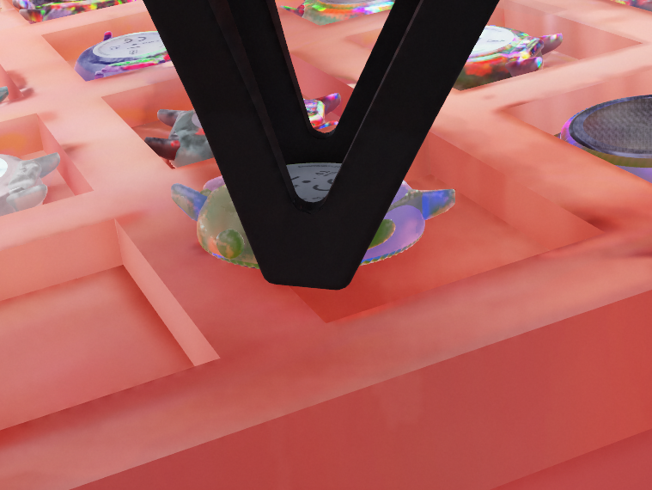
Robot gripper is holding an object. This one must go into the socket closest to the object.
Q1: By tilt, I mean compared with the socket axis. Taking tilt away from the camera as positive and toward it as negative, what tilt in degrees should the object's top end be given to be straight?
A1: -8°
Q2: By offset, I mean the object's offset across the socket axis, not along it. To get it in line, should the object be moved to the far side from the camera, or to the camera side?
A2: To the far side from the camera, 18 mm.
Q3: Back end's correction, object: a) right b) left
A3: b
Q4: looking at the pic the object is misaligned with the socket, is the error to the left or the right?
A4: to the left
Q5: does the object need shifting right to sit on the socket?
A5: yes
